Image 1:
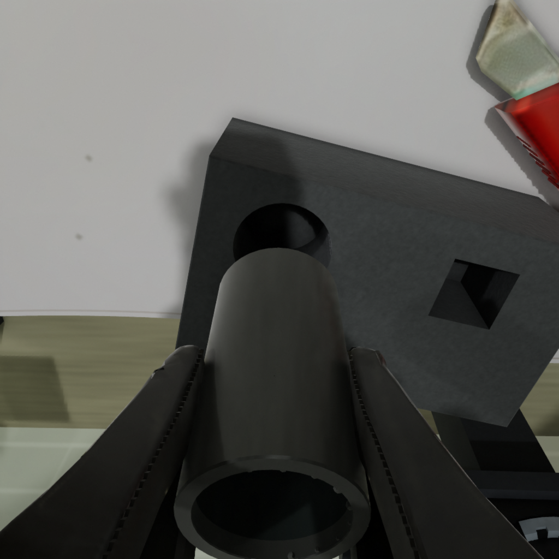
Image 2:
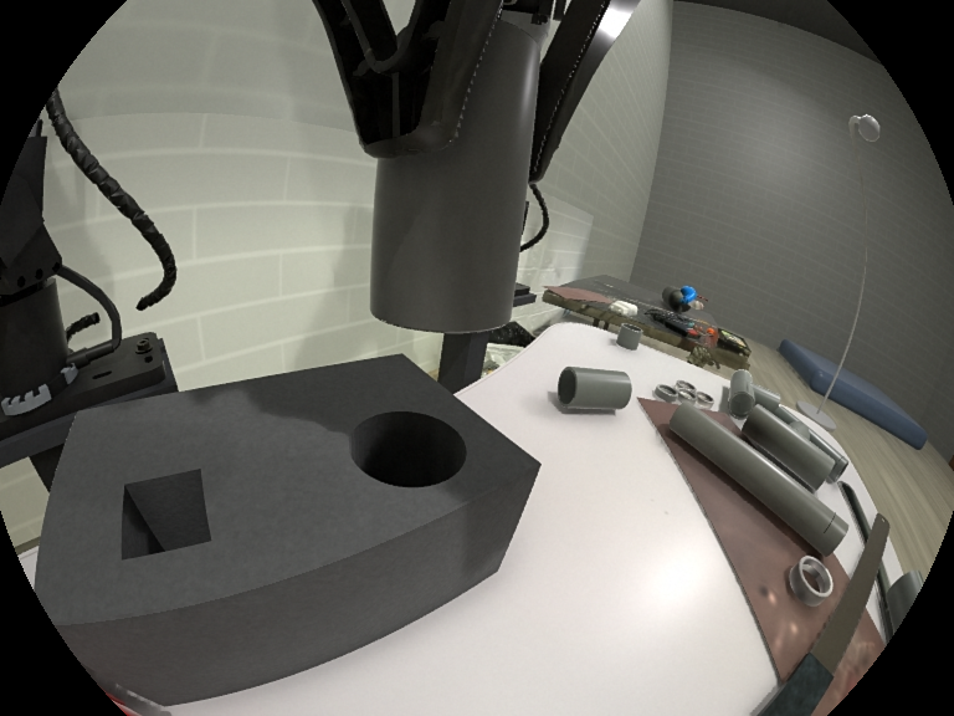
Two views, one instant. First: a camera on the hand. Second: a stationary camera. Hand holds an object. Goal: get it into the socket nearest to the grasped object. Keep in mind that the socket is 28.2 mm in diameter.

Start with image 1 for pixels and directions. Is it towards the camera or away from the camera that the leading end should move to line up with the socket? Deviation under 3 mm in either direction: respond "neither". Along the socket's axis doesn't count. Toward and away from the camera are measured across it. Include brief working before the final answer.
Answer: Image 1: leading end at (278,298), socket at (282,250)
Image 2: leading end at (440,311), socket at (407,444)
Let g be the gap along the axis, d the offset away from image 1's camera, and s the offset to the right in image 1
s ≈ -0.3 mm
In image 1 it looks 10.6 mm out along the axis: 0.43 g + 0.9 d = 10.6
In image 2 it looks 24.4 mm out along the axis: 0.77 g + 0.45 d - 0.45 s = 24.4
Solving: g = 34.2 mm, d = -4.5 mm
Answer: Away

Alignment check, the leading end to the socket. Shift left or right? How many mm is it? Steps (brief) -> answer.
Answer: Leading end at (278,298), socket at (282,250)
Gap along the axis ≈ 34.2 mm
Pushed straight in, it lands at (282,235)
Its miss has a component of 1.0 px left
Scale that way ≈ 3.54 px/mm
Offset = 1.0 / 3.54 = 0.3 mm
Answer: Right, 0.3 mm

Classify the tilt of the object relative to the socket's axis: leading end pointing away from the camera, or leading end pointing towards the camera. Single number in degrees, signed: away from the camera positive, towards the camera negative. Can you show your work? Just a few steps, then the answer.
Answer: Leading end at (278,298)
50 mm back along its center line: (272,519)
If it were straight, that would be at (264,501)
The difference has a component of 18.2 px away from the camera
At about 4.95 px/mm, that's 18.2 / 4.95 = 3.7 mm
Its tail end leans asin(3.7 / 50) = 4° that way, so its leading end points towards the camera
Answer: -4

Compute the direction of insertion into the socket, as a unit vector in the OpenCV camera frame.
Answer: [0.03, -0.48, 0.87]

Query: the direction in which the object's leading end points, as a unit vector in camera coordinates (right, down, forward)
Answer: [0.01, -0.55, 0.84]

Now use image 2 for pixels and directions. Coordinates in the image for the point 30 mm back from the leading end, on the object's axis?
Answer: (455,146)

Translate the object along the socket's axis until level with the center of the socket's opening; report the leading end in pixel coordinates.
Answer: (422,454)
